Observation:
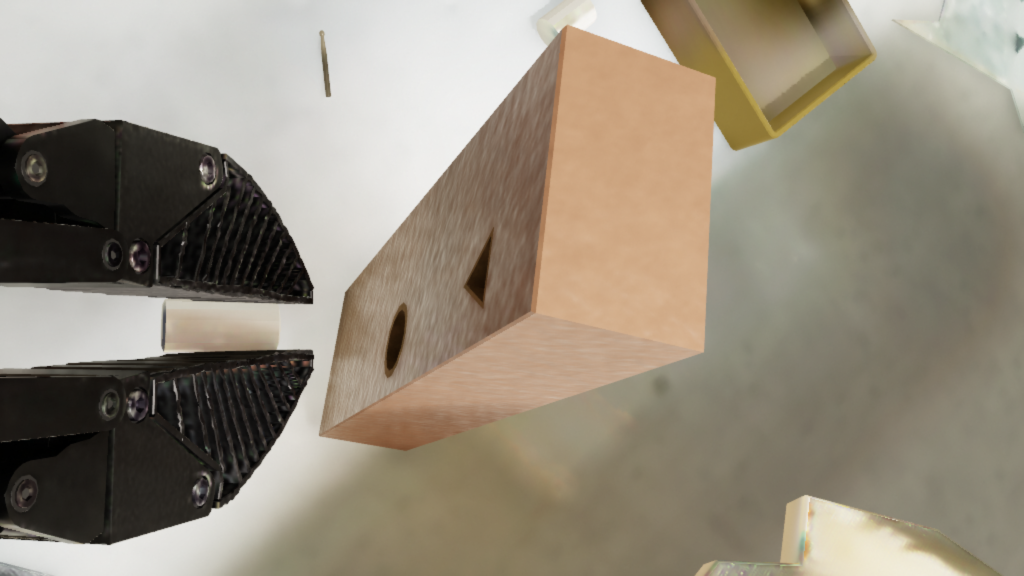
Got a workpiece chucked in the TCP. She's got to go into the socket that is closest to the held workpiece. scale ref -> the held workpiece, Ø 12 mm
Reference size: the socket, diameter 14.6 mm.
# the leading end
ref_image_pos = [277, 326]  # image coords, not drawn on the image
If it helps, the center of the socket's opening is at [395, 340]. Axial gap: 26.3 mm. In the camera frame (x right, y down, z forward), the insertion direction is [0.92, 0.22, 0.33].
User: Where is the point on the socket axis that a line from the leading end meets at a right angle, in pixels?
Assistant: [283, 316]
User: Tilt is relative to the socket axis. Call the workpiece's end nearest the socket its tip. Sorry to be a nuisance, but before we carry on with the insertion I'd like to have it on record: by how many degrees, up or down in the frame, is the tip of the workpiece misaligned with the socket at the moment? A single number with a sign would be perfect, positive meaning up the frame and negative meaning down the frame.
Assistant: +11.4°
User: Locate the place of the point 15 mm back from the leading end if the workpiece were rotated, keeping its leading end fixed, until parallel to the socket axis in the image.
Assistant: [211, 312]
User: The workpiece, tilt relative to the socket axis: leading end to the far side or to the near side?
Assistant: Far side
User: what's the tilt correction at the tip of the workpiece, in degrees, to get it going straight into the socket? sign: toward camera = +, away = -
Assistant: +4.9°
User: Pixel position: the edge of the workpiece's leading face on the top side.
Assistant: [277, 300]
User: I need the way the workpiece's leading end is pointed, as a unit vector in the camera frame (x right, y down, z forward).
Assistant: [0.91, 0.03, 0.42]
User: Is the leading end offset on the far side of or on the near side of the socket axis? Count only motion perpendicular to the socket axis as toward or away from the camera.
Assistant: Far side
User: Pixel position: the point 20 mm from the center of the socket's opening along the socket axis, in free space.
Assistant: [311, 322]
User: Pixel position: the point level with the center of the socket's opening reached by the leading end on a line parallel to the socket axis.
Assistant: [385, 348]
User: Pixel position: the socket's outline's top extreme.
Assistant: [402, 309]
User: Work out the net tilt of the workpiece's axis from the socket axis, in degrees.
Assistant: 12.4°
